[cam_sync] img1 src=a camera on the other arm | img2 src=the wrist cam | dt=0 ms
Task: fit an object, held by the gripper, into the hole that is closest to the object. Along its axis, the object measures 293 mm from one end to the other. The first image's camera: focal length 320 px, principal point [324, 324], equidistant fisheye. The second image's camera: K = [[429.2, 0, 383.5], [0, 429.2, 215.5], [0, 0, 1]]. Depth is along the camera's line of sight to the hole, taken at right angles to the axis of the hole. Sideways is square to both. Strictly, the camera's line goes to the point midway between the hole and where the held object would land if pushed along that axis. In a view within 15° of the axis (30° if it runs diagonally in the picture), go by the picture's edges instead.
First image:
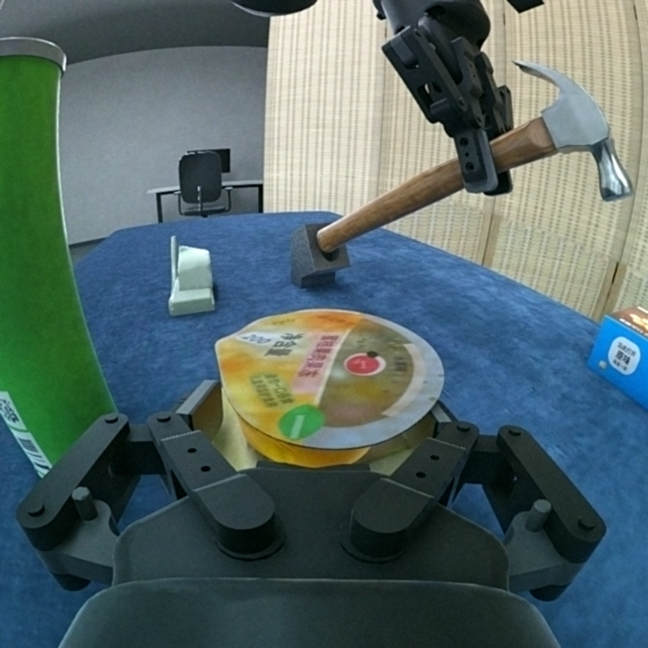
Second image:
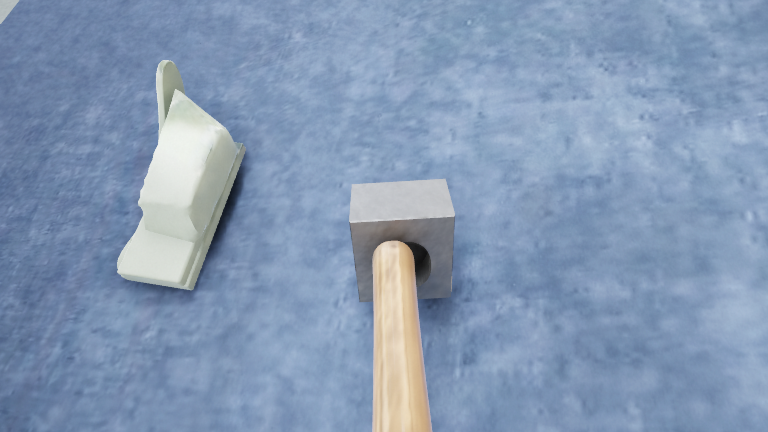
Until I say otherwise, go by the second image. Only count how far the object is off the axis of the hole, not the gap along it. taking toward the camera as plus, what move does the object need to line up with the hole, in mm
-7.5 mm
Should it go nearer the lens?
No
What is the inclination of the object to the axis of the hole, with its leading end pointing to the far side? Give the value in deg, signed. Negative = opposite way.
1
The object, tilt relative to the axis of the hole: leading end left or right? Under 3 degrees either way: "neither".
neither
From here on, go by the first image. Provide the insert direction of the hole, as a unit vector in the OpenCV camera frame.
[-0.51, 0.06, 0.86]
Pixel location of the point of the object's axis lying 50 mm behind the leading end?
[350, 227]
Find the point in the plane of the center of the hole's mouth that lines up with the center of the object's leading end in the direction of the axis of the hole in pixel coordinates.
[323, 242]
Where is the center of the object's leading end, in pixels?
[324, 241]
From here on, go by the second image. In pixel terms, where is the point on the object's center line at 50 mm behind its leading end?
[397, 343]
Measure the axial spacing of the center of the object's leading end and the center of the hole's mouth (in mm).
2.9 mm
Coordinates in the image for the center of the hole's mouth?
[406, 266]
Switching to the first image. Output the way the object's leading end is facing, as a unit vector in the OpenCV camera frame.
[-0.51, 0.07, 0.86]
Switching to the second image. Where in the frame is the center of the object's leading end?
[393, 260]
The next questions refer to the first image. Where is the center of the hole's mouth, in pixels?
[329, 247]
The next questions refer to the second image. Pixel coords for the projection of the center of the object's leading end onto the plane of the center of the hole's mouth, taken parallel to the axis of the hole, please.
[393, 256]
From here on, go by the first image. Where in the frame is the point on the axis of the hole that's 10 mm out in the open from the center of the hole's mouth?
[334, 245]
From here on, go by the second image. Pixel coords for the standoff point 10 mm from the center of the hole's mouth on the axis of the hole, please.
[407, 280]
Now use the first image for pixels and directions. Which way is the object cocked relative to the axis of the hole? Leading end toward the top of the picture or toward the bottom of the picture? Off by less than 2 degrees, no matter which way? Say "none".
none
